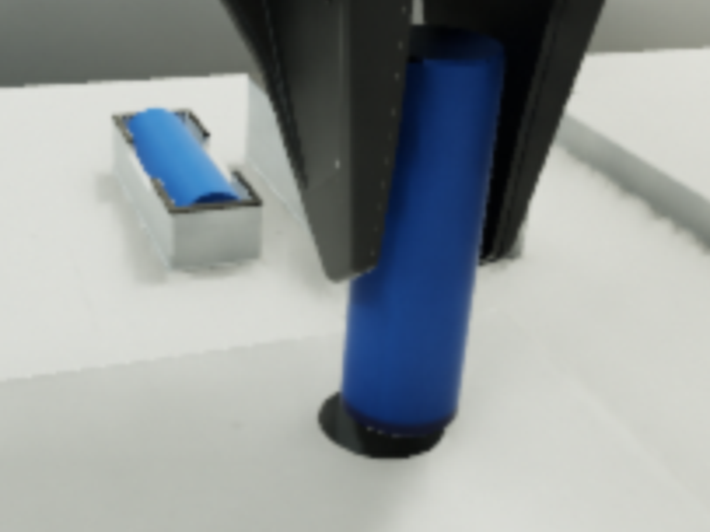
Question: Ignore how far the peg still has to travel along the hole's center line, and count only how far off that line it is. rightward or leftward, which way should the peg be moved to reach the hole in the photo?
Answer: leftward
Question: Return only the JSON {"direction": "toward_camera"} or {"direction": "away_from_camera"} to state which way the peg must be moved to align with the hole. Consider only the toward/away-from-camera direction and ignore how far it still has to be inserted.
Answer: {"direction": "toward_camera"}
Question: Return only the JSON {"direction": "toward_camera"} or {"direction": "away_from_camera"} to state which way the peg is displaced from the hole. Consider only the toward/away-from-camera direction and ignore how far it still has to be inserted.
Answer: {"direction": "away_from_camera"}
